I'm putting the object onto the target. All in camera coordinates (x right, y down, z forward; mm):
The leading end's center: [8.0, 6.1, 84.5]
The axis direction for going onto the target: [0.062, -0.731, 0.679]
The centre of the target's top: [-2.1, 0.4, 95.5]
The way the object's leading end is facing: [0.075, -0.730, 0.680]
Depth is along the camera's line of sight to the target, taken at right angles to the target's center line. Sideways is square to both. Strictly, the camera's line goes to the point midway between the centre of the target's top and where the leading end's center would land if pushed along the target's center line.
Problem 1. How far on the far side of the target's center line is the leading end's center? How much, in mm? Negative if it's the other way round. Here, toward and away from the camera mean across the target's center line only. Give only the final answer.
-4.2

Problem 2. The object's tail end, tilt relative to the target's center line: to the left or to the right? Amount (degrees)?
Left, 1°

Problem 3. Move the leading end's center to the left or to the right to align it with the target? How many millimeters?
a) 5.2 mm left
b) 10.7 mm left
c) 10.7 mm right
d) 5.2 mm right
b
